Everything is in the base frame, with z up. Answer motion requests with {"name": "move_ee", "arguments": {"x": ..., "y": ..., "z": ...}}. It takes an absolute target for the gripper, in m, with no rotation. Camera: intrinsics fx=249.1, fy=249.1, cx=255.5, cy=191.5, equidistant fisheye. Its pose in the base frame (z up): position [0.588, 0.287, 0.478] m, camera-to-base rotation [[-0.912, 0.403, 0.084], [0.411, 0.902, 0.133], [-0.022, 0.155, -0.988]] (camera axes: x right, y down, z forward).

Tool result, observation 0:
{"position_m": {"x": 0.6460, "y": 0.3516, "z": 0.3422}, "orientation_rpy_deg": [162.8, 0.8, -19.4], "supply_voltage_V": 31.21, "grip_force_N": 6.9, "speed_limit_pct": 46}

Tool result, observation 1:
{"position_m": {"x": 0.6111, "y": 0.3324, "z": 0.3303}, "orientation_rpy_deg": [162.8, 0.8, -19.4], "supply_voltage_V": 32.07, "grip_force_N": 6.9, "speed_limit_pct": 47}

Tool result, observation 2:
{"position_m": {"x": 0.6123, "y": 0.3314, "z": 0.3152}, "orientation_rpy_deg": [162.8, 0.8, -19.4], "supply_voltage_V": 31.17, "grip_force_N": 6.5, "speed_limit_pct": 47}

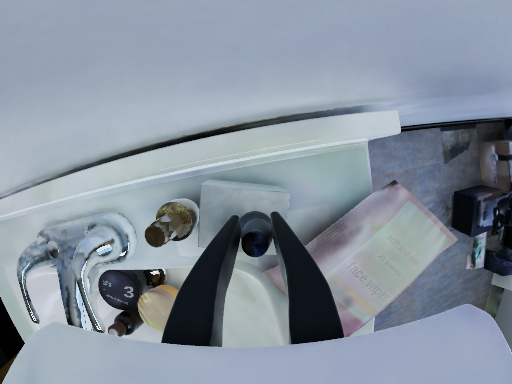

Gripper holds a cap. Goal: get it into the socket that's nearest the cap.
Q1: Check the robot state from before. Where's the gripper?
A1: {"x": 0.6123, "y": 0.3314, "z": 0.3152}

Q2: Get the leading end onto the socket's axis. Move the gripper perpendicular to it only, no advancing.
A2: {"name": "move_ee", "arguments": {"x": 0.6134, "y": 0.3287, "z": 0.3152}}

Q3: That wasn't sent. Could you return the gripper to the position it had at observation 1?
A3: {"name": "move_ee", "arguments": {"x": 0.6111, "y": 0.3324, "z": 0.3303}}
